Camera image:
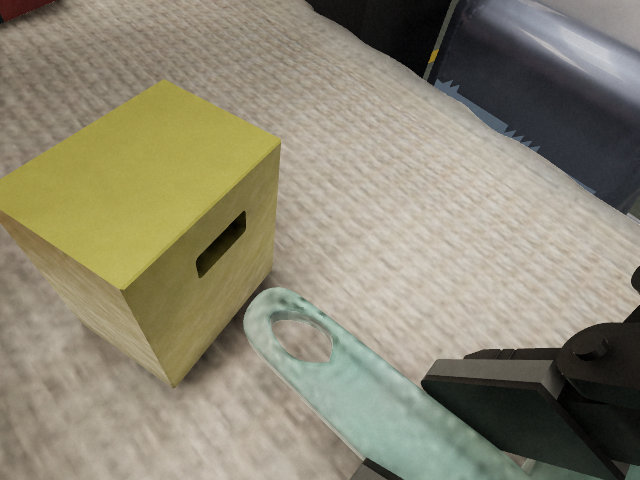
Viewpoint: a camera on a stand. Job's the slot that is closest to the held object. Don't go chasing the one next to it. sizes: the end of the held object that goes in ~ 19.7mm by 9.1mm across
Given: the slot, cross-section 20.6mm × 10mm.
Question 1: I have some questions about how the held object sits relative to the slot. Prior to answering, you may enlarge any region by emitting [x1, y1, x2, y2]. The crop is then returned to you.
[110, 130, 450, 470]
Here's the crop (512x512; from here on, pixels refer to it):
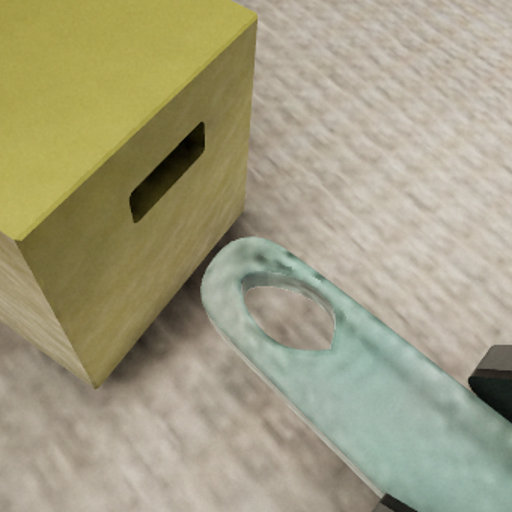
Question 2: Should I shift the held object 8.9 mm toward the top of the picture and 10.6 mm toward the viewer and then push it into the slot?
Not yet. Tilt the held object's rear end 8° toward the top of the picture and 7° away from the viewer, pivoting on its leading end. Twist it 7° clockwise, as seen from its rear end. Then make that move, and push it straight in.
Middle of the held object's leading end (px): (220, 259)
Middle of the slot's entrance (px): (169, 171)
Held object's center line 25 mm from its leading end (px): (320, 347)
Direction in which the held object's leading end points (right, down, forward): [-0.75, -0.56, 0.34]
